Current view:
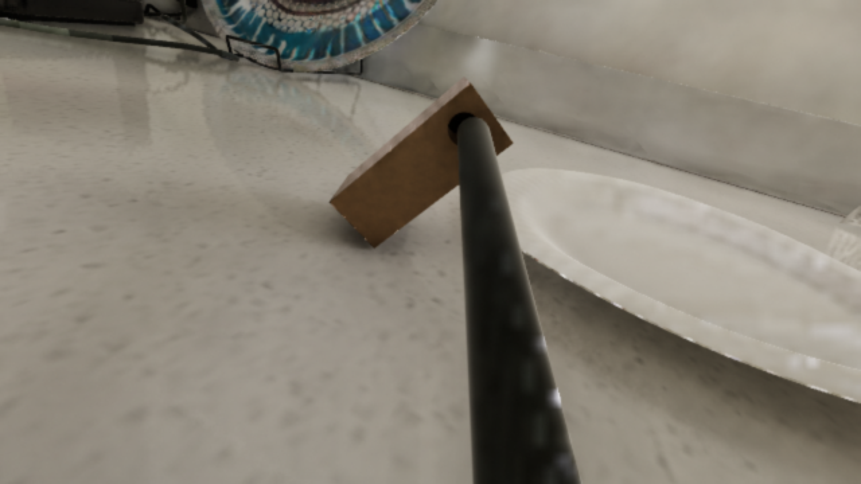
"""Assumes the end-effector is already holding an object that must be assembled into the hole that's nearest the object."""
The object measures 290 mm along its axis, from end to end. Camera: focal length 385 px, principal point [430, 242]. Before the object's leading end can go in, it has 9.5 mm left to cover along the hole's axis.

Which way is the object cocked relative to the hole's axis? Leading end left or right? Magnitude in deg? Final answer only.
2 deg right
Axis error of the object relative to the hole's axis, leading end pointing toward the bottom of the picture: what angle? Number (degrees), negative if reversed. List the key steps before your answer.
Leading end at [473, 133]
50 mm back along its center line: [483, 215]
If it were straight, that would be at [495, 184]
The difference has a component of 31.7 px toward the bottom of the picture
At about 4.94 px/mm, that's 31.7 / 4.94 = 6.4 mm
Its back end leans asin(6.4 / 50) = 7° that way, so its leading end points toward the top of the picture
So: -7
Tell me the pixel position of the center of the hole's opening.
[464, 129]
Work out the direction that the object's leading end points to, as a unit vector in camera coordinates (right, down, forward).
[0.05, -0.55, 0.83]
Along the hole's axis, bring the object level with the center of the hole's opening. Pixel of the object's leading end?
[470, 127]
